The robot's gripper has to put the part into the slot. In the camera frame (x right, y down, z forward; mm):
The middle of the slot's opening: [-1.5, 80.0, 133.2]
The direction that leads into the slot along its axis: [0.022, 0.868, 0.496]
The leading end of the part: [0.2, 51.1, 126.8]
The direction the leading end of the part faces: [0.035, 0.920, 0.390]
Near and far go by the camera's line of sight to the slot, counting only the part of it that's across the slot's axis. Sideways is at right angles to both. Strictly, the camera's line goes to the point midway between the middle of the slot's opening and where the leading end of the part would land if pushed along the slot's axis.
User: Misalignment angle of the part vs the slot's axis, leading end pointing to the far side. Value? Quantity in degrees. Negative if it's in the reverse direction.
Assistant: -7

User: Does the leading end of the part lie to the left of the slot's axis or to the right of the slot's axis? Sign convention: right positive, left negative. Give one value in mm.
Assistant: 3

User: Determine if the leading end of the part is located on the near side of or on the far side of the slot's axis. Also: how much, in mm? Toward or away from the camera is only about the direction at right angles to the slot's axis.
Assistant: 9 mm to the far side
